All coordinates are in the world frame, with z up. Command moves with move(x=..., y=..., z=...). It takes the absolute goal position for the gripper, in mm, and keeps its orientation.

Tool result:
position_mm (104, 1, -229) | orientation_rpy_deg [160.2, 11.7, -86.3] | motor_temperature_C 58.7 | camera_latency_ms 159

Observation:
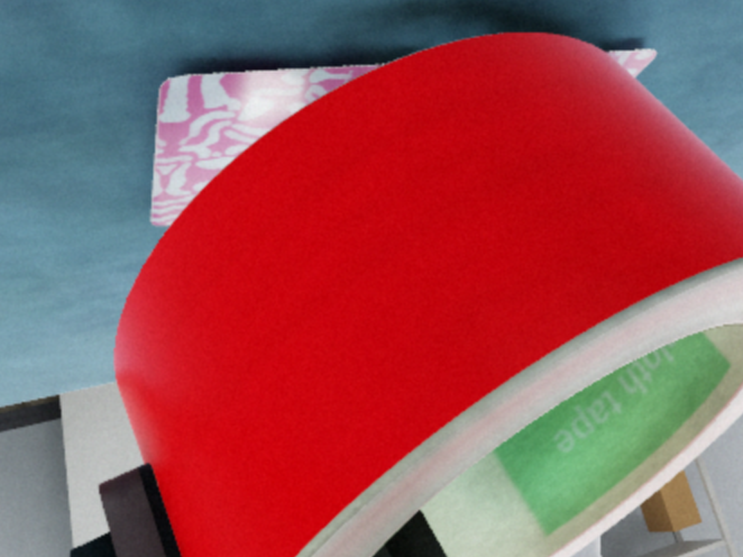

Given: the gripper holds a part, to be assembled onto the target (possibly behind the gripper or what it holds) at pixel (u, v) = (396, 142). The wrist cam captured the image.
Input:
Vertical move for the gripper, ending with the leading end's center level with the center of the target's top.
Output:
move(x=104, y=1, z=-254)
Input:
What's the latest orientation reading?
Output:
[160.2, 11.7, -86.3]
